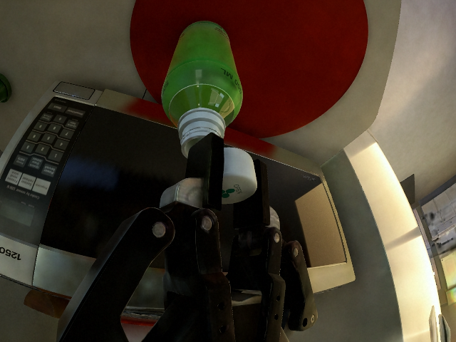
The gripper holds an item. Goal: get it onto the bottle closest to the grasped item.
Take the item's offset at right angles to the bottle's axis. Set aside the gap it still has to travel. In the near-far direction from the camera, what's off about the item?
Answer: It's too near the camera.
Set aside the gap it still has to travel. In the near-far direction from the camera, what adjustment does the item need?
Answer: Move it farther from the camera.
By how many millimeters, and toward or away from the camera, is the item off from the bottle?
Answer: 3.3 mm toward the camera.
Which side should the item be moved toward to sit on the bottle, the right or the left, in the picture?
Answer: left
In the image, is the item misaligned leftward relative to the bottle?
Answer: No
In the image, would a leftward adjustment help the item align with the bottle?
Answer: Yes
